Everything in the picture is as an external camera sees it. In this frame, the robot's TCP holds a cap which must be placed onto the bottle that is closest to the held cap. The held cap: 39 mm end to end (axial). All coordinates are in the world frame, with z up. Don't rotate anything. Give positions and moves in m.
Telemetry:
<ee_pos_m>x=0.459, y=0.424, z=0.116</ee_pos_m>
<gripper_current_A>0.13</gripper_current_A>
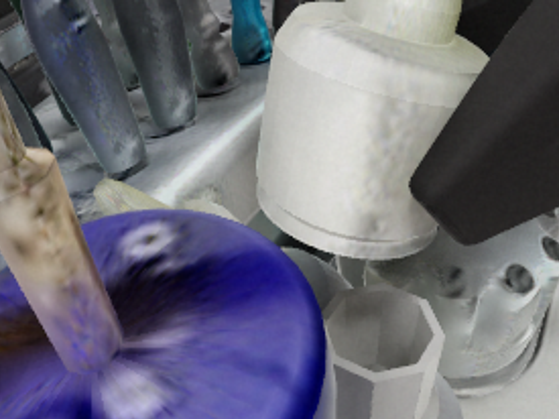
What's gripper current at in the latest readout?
0.13 A

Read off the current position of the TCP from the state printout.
x=0.459, y=0.424, z=0.116

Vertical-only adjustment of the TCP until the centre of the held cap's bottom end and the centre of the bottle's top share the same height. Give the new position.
x=0.459, y=0.424, z=0.097
